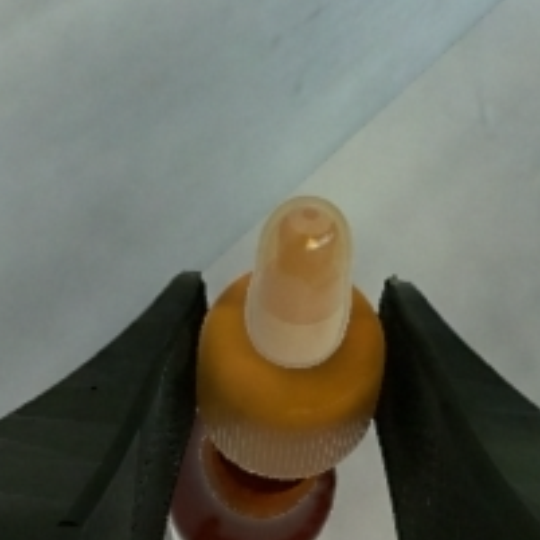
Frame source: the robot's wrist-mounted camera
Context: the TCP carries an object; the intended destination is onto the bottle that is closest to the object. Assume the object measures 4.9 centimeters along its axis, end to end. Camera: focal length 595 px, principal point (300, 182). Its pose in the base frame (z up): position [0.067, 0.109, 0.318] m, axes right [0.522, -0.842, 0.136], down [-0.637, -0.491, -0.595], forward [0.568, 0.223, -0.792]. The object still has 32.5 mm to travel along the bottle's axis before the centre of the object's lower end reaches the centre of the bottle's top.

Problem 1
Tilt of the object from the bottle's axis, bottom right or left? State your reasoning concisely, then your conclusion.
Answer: Bottom at (286, 386)
30 mm back along its center line: (297, 290)
If it were straight, that would be at (311, 318)
The difference has a component of 13.8 px left
At about 6.8 px/mm, that's 13.8 / 6.8 = 2.0 mm
Its tail end leans asin(2.0 / 30) = 4° that way, so its bottom points right
Answer: right

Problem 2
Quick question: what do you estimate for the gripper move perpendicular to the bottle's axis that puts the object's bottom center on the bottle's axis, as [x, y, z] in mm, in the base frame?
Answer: [-0.1, 0.0, 0.0]

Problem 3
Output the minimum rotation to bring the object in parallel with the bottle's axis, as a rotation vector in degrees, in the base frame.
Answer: [8, -5, 0]

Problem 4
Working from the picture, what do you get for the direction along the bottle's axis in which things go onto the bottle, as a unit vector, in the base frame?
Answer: [0.00, 0.00, -1.00]

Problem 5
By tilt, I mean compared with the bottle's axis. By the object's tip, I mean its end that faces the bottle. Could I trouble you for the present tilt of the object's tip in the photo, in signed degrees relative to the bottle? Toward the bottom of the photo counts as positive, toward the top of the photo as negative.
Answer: +9°

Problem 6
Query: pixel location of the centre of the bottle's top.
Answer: (269, 433)

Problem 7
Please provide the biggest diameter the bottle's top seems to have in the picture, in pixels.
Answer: 115 px

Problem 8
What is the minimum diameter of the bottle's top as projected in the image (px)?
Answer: 107 px

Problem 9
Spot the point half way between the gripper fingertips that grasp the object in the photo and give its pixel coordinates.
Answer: (290, 314)

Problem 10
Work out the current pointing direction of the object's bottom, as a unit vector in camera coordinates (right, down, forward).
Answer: [-0.07, 0.71, 0.70]

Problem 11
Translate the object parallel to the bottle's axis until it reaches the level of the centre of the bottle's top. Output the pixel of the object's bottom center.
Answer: (270, 432)
